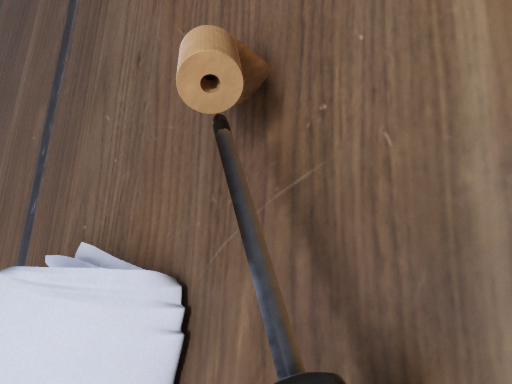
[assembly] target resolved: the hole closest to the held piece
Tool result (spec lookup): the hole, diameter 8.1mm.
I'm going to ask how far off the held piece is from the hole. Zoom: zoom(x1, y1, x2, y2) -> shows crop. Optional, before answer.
zoom(150, 50, 270, 170)
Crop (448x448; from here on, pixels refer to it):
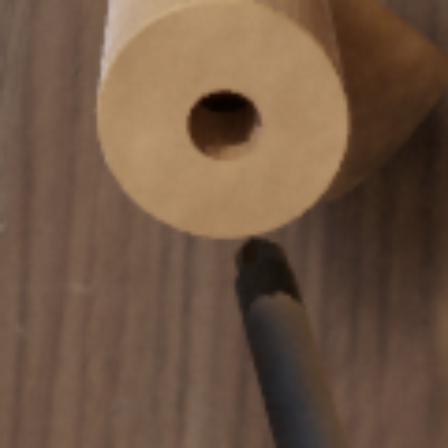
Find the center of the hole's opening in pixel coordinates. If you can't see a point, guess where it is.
(224, 126)
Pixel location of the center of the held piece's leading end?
(254, 245)
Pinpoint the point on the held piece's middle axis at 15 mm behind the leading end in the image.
(278, 329)
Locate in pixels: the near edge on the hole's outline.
(222, 90)
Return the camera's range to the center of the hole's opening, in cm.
17.6 cm
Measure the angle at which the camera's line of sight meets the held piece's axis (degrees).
36
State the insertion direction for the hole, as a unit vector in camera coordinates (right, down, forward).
[-0.10, -0.62, 0.78]
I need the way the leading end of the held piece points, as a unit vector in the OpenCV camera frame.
[-0.22, -0.70, 0.68]
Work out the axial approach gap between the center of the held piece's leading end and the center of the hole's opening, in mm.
10.0
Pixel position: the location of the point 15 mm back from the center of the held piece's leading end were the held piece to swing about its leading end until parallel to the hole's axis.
(258, 315)
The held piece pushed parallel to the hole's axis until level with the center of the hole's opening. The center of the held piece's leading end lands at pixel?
(251, 204)
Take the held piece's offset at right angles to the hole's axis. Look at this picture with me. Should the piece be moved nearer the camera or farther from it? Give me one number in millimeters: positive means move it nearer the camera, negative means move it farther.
+9.4 mm
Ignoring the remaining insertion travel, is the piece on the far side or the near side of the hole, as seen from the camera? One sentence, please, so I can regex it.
It is on the far side.
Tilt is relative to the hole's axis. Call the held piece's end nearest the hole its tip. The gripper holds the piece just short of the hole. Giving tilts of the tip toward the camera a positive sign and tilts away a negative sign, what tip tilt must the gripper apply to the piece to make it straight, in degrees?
-7°
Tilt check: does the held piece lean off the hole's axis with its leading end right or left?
Left
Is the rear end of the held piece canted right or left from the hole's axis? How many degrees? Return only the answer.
7 deg right
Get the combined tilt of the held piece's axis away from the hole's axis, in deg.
10
